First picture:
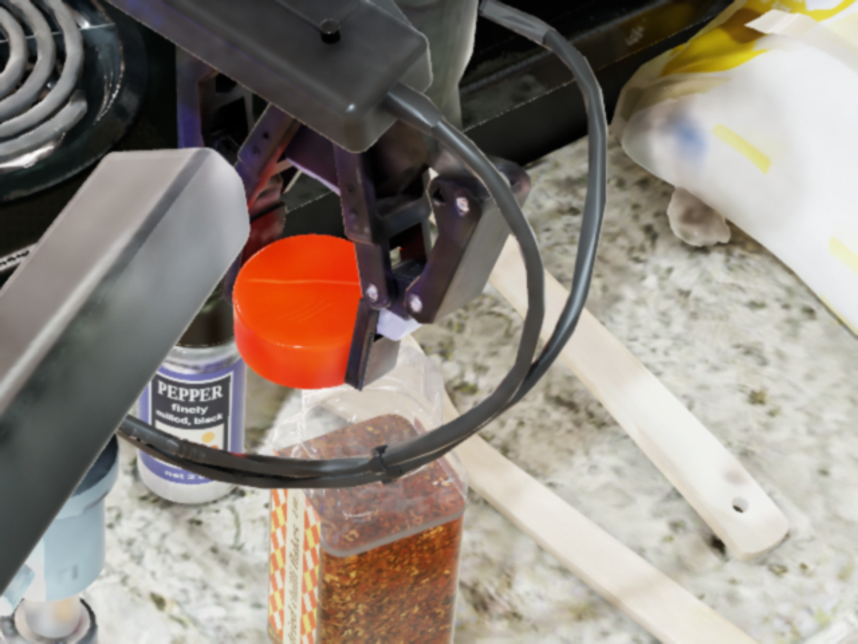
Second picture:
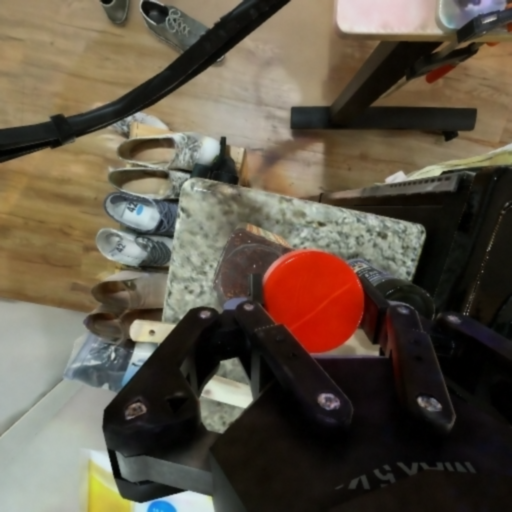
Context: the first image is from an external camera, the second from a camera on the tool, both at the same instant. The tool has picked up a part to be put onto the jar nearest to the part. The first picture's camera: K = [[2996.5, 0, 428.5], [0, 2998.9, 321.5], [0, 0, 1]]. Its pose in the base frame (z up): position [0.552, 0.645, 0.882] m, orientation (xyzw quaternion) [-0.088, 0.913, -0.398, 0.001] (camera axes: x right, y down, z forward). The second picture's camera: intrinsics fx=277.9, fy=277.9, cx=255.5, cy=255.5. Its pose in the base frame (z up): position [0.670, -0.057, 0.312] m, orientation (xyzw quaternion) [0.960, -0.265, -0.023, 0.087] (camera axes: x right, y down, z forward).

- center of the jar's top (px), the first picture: (373, 386)
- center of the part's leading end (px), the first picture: (313, 331)
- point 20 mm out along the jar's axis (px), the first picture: (376, 345)
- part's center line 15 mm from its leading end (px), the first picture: (312, 303)
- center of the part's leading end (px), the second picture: (305, 295)
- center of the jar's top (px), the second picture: (256, 289)
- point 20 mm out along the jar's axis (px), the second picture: (256, 300)
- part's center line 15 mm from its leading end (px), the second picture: (310, 300)
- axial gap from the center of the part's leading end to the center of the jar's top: 5.9 mm
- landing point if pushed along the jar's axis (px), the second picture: (303, 292)
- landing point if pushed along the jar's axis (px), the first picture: (313, 343)

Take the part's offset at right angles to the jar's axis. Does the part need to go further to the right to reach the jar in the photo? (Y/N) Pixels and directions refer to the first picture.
Y

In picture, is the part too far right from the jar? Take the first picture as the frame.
No

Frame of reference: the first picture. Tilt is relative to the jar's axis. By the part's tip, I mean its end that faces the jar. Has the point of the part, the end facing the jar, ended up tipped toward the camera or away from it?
Away from it

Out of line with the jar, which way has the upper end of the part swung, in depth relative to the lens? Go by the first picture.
Toward the lens

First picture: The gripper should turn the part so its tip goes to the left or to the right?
So the tip goes to the left.

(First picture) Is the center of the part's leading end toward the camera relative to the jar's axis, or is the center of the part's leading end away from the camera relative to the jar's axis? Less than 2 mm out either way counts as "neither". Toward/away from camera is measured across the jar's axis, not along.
away

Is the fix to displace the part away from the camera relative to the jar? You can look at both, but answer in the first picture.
No

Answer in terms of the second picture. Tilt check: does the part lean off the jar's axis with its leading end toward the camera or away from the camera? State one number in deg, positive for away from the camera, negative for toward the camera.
6
